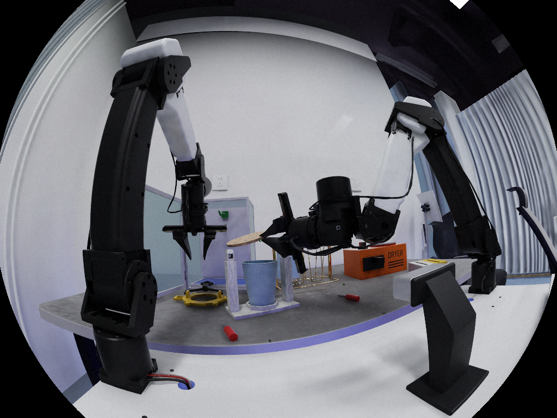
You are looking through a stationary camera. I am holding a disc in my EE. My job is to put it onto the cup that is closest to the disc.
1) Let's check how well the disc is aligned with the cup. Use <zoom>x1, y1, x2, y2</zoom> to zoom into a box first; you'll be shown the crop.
<zoom>190, 200, 300, 310</zoom>
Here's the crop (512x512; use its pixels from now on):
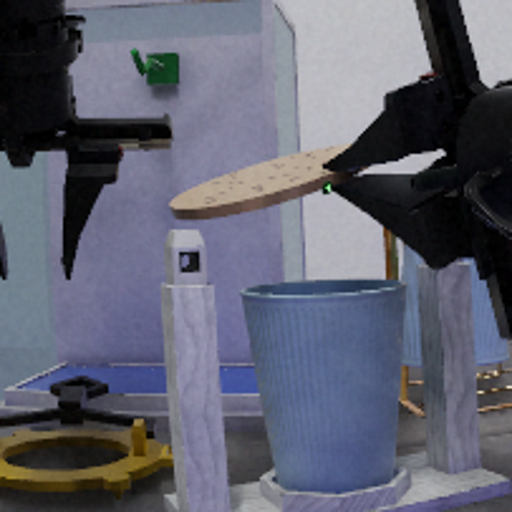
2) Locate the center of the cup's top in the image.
(323, 286)
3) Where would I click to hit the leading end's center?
(274, 185)
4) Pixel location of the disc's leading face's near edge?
(278, 204)
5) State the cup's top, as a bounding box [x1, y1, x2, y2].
[239, 278, 407, 295]
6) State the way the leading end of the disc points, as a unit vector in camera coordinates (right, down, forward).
[0.26, 0.96, 0.05]
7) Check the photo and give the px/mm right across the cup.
2.0
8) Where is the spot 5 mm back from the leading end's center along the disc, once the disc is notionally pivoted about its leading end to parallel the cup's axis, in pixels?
(274, 175)
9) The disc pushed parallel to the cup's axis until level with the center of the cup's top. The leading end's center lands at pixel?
(279, 283)
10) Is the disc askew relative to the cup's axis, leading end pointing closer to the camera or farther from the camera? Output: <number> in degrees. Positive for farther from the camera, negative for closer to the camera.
11
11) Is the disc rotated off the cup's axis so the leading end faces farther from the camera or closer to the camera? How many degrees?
11° farther
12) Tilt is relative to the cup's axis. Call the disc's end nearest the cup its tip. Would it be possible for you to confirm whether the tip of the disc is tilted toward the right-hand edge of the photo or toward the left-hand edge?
It is tilted toward the right-hand edge.
